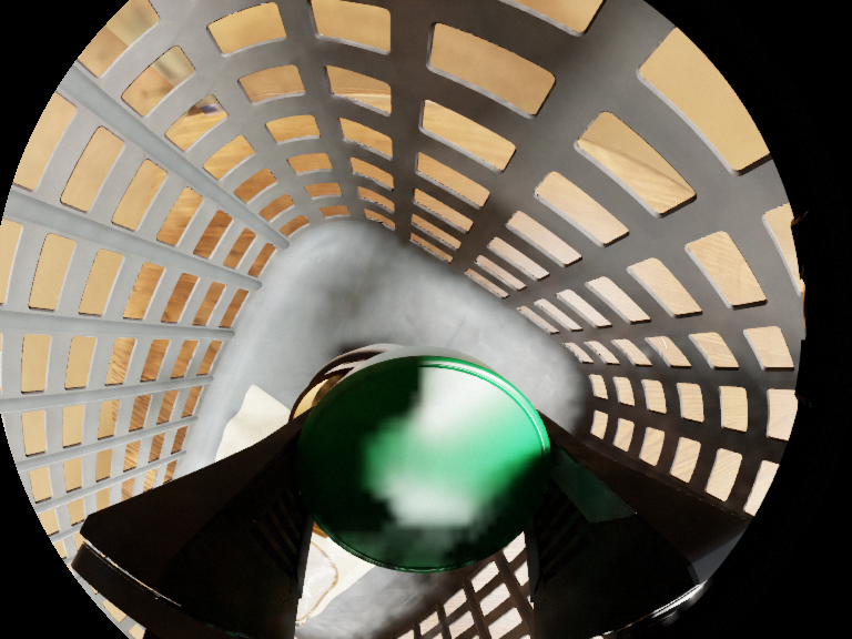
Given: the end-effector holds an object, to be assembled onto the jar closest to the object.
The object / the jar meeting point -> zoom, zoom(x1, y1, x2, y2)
zoom(120, 179, 580, 639)
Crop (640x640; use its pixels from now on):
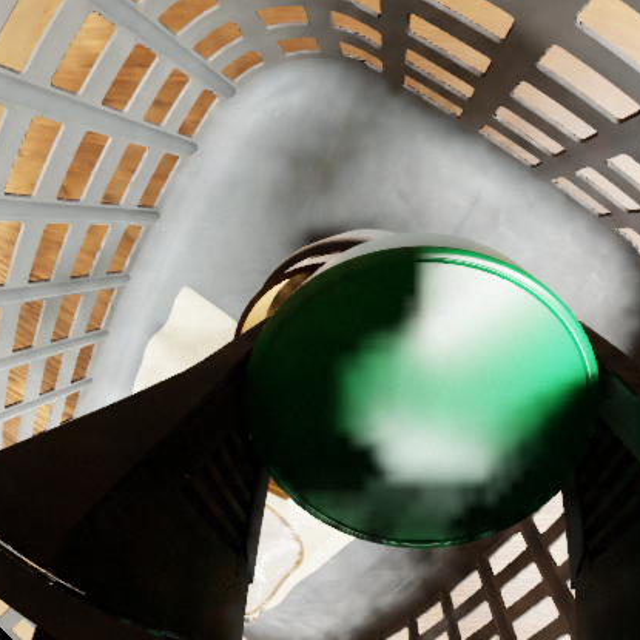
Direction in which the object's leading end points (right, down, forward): [-0.03, 0.00, 1.00]
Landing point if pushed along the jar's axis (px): (420, 364)
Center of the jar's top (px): (341, 377)
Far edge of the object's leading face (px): (395, 492)
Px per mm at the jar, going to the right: 4.0

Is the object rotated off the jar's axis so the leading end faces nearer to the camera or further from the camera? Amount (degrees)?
1° nearer

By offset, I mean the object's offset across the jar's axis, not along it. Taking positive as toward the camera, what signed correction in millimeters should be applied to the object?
-7.5 mm

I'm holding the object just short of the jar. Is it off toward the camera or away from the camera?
It's off toward the camera.
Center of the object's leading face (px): (421, 382)
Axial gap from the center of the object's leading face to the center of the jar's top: 10.4 mm
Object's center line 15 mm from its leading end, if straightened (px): (423, 413)
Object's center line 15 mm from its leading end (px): (423, 414)
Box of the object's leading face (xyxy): [274, 232, 567, 494]
